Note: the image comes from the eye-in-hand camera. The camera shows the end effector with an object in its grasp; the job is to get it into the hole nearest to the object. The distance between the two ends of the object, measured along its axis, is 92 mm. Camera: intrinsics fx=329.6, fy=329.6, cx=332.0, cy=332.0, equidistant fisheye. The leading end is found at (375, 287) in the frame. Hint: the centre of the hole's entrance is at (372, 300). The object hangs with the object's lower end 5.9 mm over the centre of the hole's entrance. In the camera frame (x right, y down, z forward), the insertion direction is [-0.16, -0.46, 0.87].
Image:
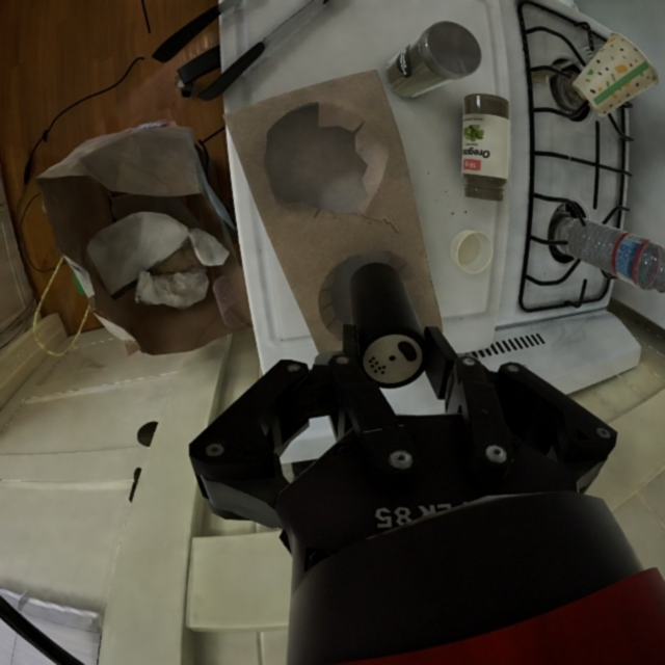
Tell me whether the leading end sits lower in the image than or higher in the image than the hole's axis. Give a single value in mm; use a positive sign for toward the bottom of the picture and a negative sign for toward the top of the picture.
-12.7
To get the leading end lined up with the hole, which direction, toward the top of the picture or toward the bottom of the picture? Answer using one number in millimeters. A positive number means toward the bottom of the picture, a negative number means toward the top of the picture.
12.7
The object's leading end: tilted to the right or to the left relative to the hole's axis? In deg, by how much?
10° right
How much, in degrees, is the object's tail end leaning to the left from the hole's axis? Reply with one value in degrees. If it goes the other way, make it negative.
10
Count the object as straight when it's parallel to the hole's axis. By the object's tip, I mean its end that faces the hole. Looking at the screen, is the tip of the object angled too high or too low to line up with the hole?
Too high
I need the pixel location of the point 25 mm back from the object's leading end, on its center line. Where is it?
(379, 302)
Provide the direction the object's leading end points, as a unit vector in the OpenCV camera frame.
[0.02, -0.51, 0.86]
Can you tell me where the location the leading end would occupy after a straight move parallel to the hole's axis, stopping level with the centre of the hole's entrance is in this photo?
(373, 285)
